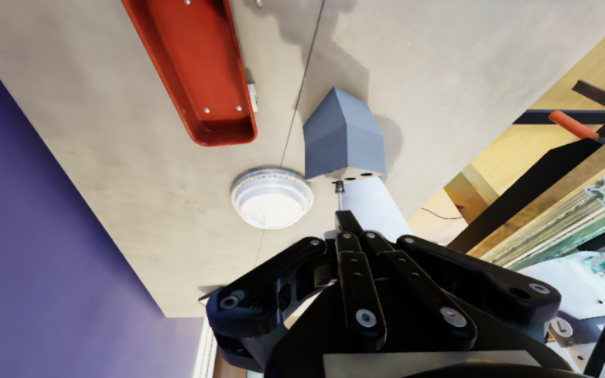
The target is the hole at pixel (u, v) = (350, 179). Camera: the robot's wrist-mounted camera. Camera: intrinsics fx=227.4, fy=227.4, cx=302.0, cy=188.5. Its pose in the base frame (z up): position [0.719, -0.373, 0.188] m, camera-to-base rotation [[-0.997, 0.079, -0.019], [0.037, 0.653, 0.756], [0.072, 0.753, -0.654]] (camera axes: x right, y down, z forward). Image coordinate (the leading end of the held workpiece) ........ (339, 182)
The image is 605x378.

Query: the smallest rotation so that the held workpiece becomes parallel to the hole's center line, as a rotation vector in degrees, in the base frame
[-9, 1, 1]
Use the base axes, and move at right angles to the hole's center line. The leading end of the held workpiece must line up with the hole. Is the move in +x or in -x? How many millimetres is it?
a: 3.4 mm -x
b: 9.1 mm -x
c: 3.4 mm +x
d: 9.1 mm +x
b
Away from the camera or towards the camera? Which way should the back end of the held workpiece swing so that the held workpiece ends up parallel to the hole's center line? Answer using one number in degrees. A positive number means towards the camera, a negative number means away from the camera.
-9
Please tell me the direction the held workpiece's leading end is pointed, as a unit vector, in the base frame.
[-0.08, -0.35, -0.93]
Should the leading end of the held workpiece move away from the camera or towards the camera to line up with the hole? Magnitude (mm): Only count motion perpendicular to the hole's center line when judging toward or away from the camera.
Hard to tell from this view: somewhere between 1.0 mm towards and 14.0 mm away. I'd look again from closer, or from another side.
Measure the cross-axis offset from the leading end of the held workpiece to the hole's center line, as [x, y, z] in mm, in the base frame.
[-9.1, 2.1, -0.3]
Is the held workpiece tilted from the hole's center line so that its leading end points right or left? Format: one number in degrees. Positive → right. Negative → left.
-2
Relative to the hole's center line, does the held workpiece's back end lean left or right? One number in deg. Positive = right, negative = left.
2
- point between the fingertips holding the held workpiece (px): (342, 223)
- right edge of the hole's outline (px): (356, 178)
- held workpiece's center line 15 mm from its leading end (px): (340, 199)
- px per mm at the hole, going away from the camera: 0.3
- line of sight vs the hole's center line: 77°
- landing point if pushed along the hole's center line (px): (339, 178)
